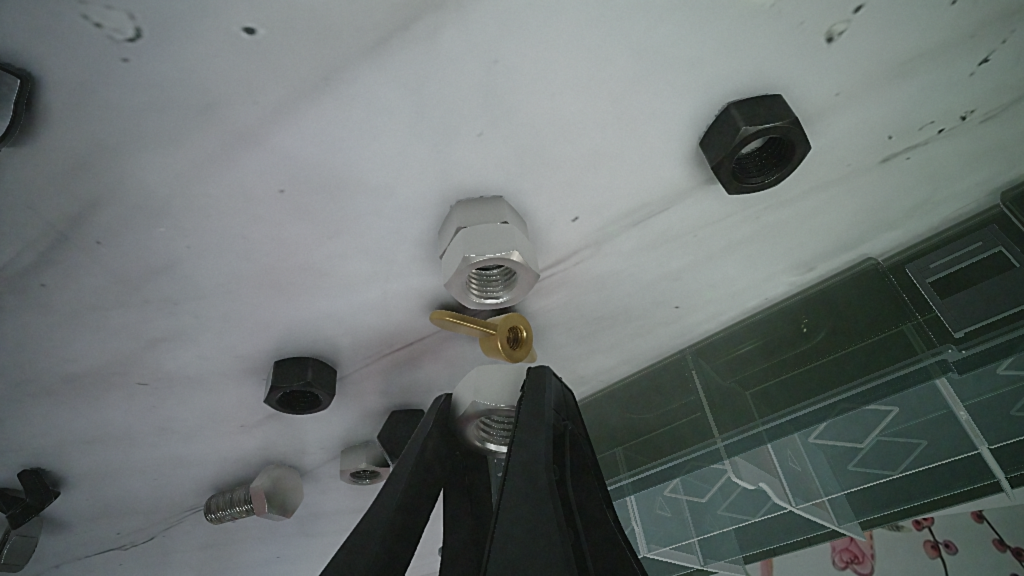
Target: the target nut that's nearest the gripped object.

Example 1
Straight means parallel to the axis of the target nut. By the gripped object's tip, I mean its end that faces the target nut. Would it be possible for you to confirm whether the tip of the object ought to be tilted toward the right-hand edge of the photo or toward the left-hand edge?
It ought to be tilted toward the left-hand edge.
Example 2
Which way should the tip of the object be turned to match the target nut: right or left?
Left
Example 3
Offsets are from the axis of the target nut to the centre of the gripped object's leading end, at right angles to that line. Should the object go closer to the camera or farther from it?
Closer
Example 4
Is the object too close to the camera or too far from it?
Too far
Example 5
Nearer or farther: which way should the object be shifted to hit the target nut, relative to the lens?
Nearer
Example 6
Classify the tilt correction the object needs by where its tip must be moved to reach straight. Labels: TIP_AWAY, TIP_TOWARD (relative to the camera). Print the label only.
TIP_TOWARD
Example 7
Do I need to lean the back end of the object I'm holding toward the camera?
No.
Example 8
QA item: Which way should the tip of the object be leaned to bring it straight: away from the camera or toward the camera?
The tip should be leaned 7.3° toward the camera.
